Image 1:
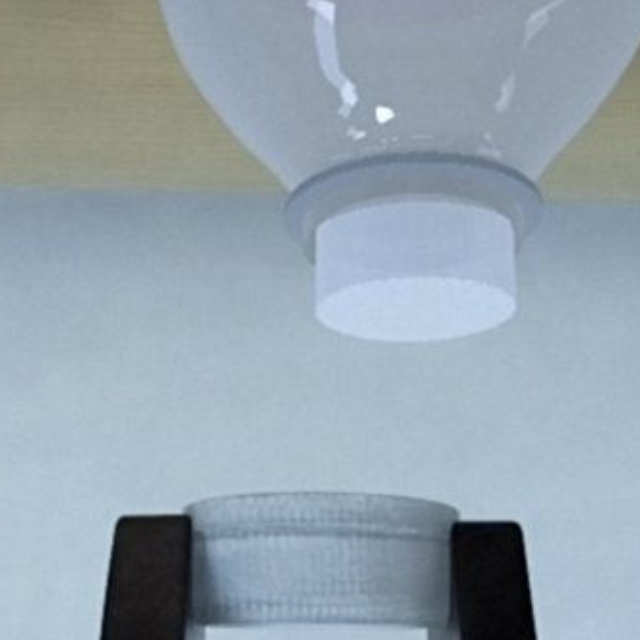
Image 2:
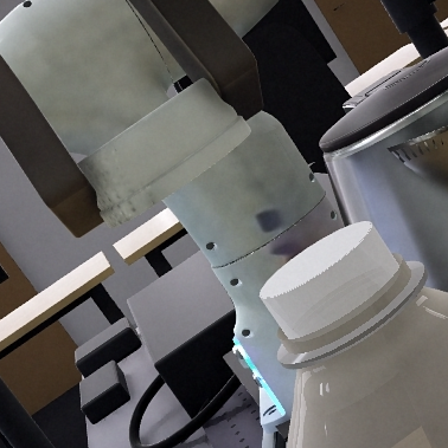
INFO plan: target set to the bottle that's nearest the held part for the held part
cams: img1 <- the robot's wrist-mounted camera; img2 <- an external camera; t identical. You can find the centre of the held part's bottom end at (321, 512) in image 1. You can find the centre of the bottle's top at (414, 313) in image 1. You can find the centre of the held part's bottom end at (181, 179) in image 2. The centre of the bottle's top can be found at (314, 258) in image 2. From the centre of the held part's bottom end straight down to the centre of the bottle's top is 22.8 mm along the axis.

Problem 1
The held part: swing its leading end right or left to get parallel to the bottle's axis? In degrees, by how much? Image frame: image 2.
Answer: Left, 1°
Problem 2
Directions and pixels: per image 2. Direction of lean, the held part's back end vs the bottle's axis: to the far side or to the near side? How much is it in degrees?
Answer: Near side, 1°
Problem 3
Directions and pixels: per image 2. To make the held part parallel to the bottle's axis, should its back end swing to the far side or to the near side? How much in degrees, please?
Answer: Far side, 1°
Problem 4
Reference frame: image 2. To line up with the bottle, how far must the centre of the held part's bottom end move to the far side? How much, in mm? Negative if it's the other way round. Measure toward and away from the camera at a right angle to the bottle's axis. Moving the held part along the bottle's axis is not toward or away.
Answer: -3.1
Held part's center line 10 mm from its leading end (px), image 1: (320, 611)
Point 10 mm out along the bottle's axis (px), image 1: (417, 400)
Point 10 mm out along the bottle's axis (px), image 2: (281, 208)
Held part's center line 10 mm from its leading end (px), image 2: (145, 128)
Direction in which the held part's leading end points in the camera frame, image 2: [0.55, 0.80, 0.22]
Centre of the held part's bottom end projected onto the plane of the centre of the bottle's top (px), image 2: (258, 291)
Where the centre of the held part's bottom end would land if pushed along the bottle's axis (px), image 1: (320, 299)
